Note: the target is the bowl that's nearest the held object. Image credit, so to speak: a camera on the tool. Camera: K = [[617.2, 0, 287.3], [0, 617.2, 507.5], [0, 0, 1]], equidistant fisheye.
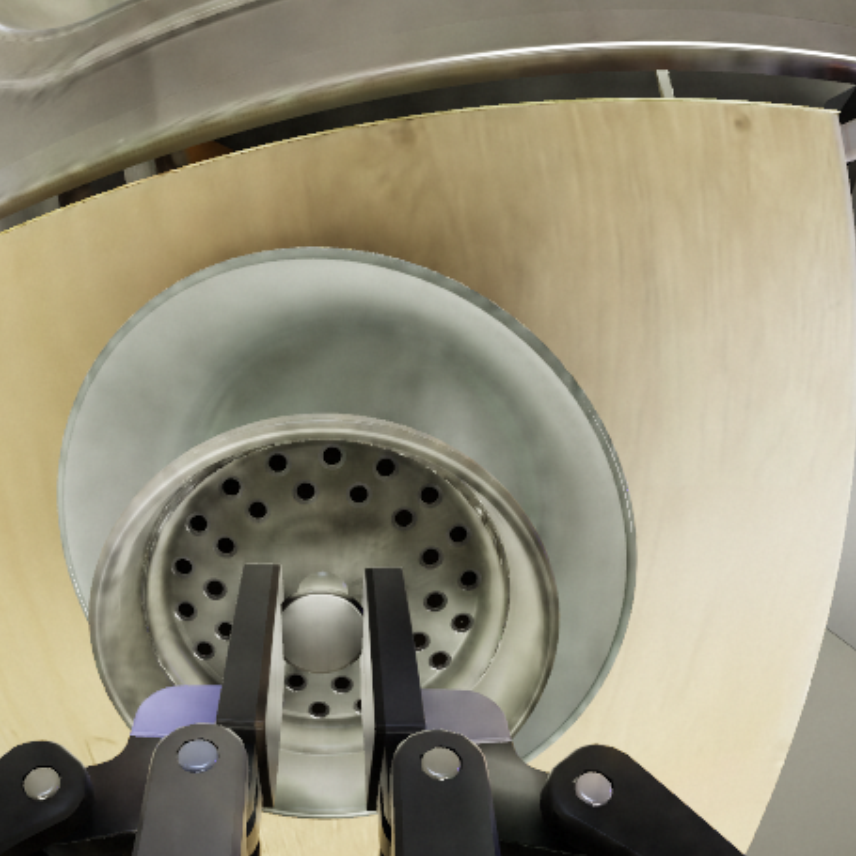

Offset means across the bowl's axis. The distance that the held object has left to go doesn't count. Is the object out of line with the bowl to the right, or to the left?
right
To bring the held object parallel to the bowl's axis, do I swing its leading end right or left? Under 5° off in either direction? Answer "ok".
Right
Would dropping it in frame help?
Yes
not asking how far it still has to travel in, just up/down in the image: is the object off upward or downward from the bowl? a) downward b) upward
b
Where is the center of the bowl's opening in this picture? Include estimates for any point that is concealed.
(309, 580)
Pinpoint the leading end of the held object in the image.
(325, 594)
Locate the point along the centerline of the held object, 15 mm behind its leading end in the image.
(324, 634)
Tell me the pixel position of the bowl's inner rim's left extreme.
(63, 537)
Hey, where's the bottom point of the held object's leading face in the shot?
(320, 719)
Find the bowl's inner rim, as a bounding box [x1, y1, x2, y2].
[62, 258, 628, 801]
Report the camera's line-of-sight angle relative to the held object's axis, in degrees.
28
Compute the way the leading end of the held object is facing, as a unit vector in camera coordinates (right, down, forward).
[0.07, -0.35, 0.93]
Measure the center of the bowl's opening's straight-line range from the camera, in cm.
17.2 cm
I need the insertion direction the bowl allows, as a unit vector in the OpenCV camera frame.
[0.33, -0.34, 0.88]
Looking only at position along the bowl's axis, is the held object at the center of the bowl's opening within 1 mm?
No
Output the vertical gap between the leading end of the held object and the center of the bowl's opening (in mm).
41
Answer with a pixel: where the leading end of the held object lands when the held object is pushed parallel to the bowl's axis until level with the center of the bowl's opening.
(370, 520)
